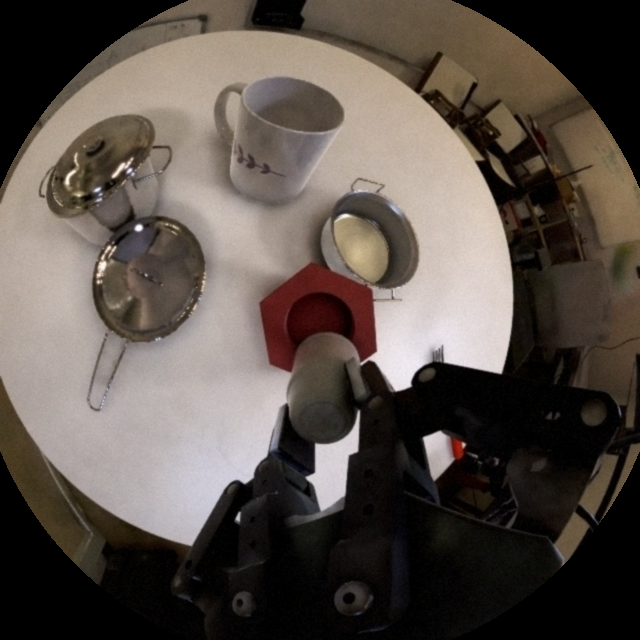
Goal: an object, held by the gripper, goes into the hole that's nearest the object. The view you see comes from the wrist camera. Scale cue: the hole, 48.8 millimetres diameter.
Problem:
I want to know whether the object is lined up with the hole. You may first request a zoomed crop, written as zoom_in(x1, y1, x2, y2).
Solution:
zoom_in(240, 270, 440, 470)
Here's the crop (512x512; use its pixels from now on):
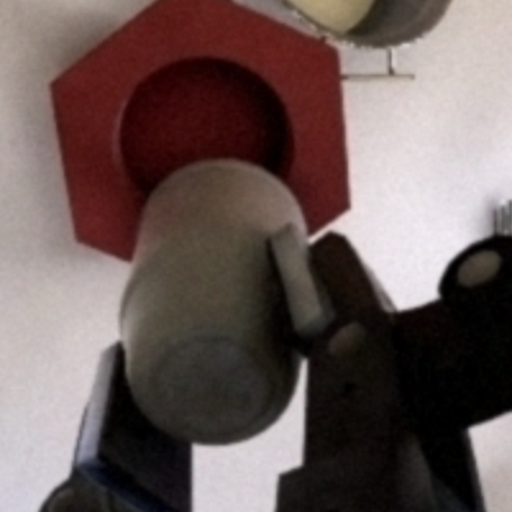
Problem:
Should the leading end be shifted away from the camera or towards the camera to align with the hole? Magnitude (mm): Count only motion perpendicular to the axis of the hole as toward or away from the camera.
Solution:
24.1 mm towards
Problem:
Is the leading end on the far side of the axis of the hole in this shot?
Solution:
yes
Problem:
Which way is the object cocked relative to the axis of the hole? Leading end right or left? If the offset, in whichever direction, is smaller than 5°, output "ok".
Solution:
ok
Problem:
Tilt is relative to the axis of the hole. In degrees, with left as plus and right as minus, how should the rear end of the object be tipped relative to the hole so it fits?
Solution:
-4°
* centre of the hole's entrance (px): (203, 148)
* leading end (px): (222, 239)
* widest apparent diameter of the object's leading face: 167 px
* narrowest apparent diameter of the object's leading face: 155 px
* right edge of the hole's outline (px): (294, 140)
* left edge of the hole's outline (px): (113, 156)
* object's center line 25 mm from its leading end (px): (219, 276)
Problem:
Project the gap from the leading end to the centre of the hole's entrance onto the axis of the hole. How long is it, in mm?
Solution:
Can't tell exactly from nearly end-on: roughly 0 to 11 mm. A side view would help.
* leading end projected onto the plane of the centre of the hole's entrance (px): (221, 232)
